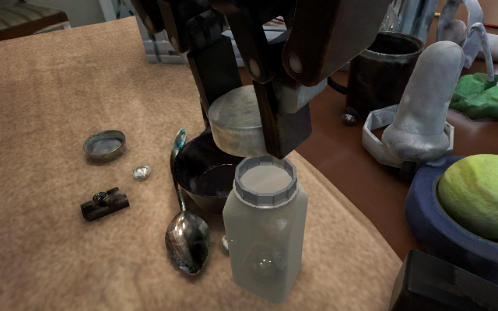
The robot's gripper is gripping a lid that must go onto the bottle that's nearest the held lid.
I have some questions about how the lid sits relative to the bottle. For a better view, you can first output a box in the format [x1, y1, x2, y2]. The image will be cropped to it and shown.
[170, 70, 340, 240]
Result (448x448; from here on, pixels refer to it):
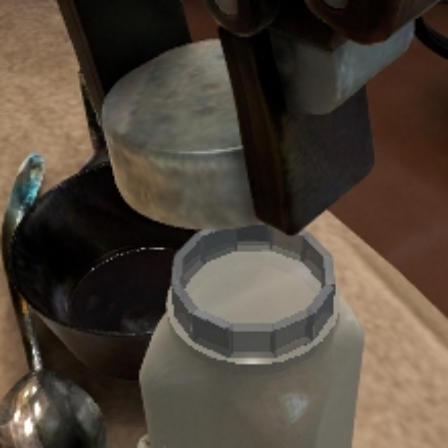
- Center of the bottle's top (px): x=252, y=270
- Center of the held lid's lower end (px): x=226, y=164
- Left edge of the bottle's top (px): x=170, y=271
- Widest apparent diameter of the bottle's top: 164 px
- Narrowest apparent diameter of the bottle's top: 113 px
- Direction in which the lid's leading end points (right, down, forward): [0.13, 0.78, 0.61]
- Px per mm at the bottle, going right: 4.7
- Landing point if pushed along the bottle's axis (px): x=231, y=290
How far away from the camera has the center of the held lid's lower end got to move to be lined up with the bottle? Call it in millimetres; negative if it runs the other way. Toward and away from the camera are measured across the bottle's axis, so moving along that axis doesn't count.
6.0
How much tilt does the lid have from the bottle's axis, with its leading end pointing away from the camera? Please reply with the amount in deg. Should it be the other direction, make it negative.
-2
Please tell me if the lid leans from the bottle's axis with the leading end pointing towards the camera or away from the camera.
Towards
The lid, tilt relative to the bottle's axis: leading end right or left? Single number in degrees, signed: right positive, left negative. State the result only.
5
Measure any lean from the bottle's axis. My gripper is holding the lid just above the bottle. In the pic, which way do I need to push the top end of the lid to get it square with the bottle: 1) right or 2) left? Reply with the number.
1
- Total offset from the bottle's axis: 7.5 mm
